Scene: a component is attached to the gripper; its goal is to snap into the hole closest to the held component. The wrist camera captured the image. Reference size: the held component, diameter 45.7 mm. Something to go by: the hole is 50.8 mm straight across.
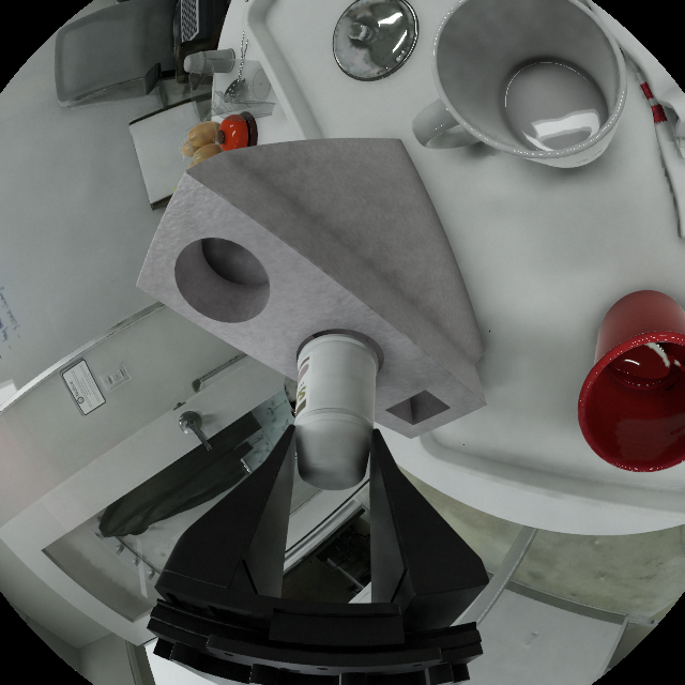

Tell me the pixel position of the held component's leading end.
(337, 365)

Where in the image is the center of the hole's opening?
(340, 360)

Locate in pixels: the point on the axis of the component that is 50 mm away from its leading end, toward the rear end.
(334, 440)

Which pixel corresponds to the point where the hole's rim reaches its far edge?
(338, 386)

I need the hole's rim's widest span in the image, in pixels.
88 px

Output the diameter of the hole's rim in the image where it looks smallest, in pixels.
57 px

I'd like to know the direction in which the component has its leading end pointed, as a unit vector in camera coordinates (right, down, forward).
[0.02, -0.63, 0.78]

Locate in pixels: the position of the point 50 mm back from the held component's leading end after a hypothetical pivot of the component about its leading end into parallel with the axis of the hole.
(334, 446)

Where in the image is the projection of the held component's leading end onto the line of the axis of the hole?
(339, 365)

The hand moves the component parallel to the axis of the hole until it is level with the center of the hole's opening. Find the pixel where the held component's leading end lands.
(338, 360)

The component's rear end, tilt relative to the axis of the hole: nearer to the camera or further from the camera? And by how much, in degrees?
nearer, 7°
